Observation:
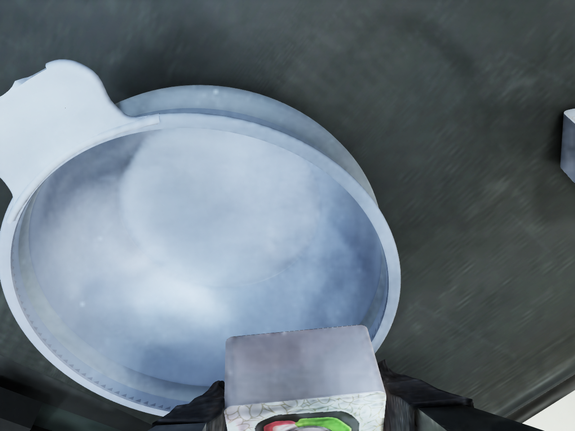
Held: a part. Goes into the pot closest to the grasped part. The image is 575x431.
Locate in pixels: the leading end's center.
[298, 373]
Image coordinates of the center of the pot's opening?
[203, 300]
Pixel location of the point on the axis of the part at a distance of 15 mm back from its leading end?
[304, 419]
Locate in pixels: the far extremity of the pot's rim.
[204, 413]
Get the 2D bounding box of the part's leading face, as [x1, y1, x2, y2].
[224, 322, 367, 419]
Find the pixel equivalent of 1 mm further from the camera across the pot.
2.4
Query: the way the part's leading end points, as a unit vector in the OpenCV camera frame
[-0.08, -0.56, 0.83]
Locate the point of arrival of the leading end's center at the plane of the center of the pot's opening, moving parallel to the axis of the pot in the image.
[297, 329]
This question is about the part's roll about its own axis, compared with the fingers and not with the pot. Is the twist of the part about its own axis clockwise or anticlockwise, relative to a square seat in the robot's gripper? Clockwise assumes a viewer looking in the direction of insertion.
Anticlockwise
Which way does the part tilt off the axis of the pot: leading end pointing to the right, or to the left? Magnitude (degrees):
Left, 4.3 degrees
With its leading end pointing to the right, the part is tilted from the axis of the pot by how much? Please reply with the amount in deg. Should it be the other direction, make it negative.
-4.3
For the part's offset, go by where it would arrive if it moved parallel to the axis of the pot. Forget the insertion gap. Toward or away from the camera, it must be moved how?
Toward the camera
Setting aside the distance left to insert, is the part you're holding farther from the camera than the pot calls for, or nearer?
Farther
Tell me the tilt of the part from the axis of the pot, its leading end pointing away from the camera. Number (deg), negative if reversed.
0.5
